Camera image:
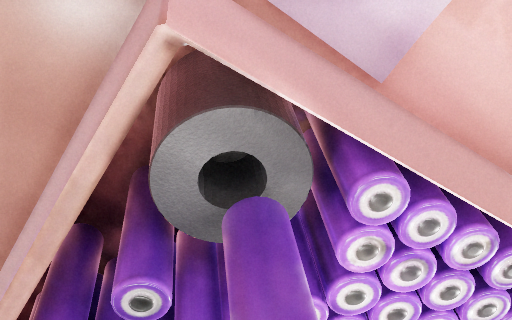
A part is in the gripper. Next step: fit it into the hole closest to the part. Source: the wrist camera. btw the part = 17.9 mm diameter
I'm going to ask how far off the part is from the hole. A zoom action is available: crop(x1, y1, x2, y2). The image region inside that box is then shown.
crop(90, 50, 360, 320)
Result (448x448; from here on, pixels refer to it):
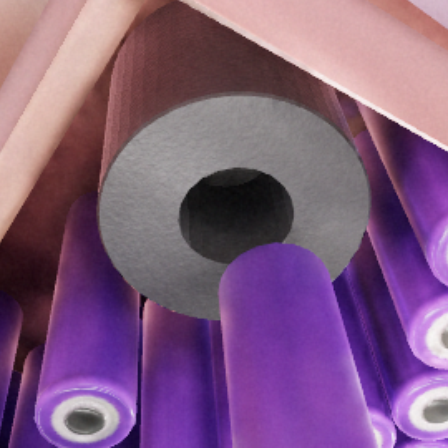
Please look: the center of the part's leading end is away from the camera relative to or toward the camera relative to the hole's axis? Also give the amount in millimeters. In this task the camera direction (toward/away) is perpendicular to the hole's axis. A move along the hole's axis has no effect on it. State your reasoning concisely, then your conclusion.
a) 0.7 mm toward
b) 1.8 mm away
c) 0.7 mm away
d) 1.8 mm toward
Leading end at (274, 285), hole at (236, 217)
Gap along the axis ≈ 18.2 mm
Pushed straight in, it lands at (262, 221)
Its miss has a component of 8.2 px away from the camera
Scale that way ≈ 4.6 px/mm
Offset = 8.2 / 4.6 = 1.8 mm
=> b
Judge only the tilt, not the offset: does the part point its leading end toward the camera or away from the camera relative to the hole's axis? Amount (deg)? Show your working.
Leading end at (274, 285)
30 mm back along its center line: (300, 427)
If it were straight, that would be at (300, 429)
The difference has a component of 2.8 px toward the camera
At about 5.25 px/mm, that's 2.8 / 5.25 = 0.5 mm
Its rear end leans asin(0.5 / 30) = 1° that way, so its leading end points away from the camera
=> Away, 1 degree
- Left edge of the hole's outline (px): (178, 227)
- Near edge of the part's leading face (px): (267, 239)
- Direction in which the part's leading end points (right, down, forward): [-0.12, -0.51, 0.85]
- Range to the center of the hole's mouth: 14.9 cm
